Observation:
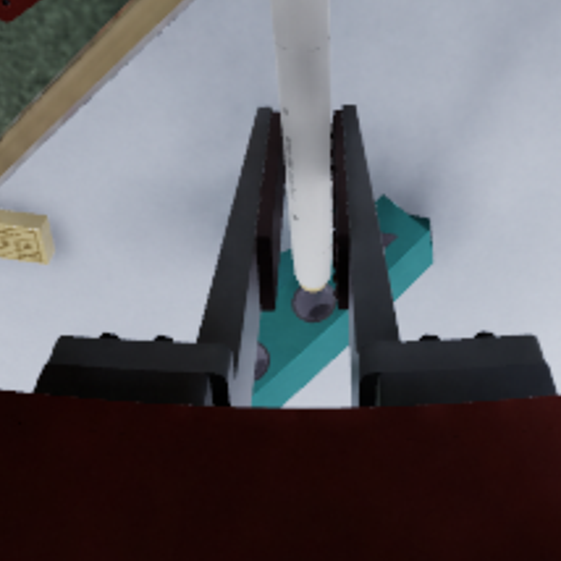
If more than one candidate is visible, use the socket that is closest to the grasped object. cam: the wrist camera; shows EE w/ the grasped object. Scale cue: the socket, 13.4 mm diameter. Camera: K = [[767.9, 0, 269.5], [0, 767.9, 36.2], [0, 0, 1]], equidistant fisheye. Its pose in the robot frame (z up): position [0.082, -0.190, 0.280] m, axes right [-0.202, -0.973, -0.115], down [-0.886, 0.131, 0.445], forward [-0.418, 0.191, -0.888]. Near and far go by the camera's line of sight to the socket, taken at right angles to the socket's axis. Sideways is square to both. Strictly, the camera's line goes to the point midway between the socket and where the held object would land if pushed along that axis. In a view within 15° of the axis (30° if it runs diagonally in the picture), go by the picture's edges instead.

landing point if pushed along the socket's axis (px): (319, 291)
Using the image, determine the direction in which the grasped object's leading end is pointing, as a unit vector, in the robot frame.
[-0.93, 0.16, -0.33]
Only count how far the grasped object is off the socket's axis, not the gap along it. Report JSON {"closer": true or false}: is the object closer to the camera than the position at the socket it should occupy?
{"closer": false}
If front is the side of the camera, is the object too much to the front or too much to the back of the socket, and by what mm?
Too much to the back, 2.3 mm.
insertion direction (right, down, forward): [0.23, 0.64, 0.74]
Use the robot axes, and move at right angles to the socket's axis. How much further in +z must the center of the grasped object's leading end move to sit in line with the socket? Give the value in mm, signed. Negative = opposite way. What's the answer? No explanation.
+3.2
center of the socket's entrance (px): (314, 301)
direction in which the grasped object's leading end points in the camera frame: [0.07, 0.70, 0.71]
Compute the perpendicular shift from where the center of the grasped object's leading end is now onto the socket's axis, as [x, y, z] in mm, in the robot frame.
[-1.4, 1.9, 3.2]
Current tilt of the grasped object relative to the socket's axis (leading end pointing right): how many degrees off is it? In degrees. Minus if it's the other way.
-10
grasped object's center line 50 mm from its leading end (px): (309, 200)
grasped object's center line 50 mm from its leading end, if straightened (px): (280, 212)
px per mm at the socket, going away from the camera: 2.6
